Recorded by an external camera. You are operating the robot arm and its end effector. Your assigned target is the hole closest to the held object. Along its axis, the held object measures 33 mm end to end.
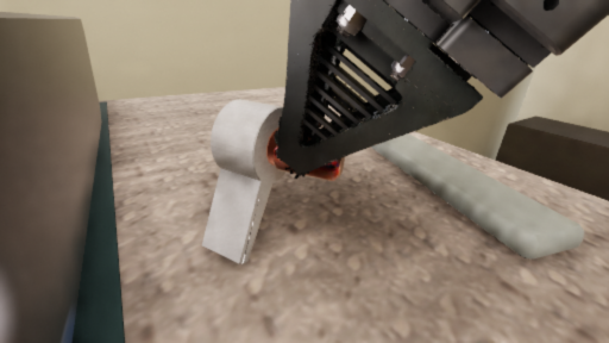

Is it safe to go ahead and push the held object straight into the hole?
Not yet. Swing the held object's tail end 3° down in the image and 8° towards the camera, pivoting on its leading end. Move the held object 3.7 mm up in the image. Then push it straight in.
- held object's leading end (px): (277, 154)
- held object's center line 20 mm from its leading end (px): (315, 161)
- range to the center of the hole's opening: 14.7 cm
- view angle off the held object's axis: 67°
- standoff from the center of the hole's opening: 0.9 mm
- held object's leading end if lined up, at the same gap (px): (279, 146)
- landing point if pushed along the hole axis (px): (276, 153)
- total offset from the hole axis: 3.7 mm
